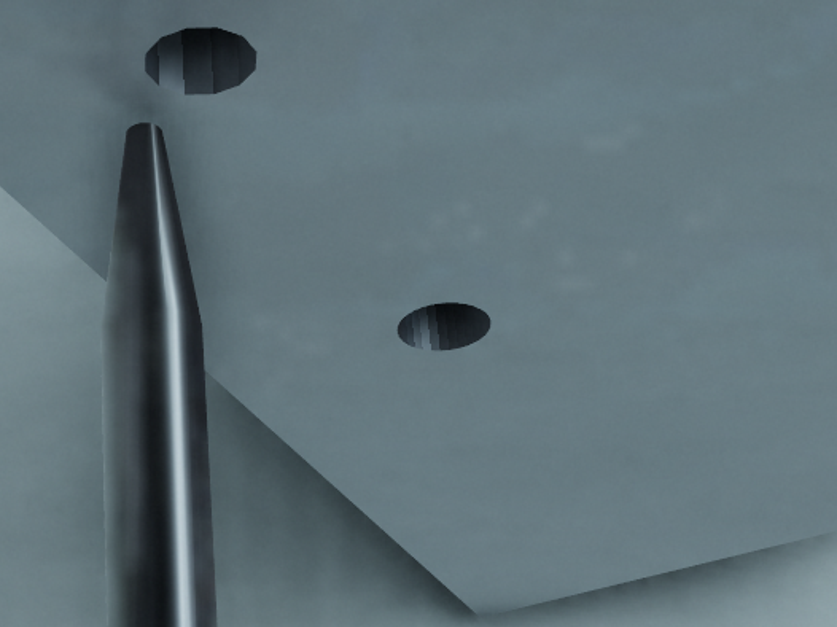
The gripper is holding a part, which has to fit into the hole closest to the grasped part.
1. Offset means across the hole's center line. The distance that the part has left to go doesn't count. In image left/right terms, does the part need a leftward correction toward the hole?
No

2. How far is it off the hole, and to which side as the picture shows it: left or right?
3 mm to the left

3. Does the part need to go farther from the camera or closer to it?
Closer to the camera, by 4 mm.

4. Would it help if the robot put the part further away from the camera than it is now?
No

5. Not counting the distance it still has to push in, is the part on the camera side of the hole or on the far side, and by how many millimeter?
On the far side, 4 mm.
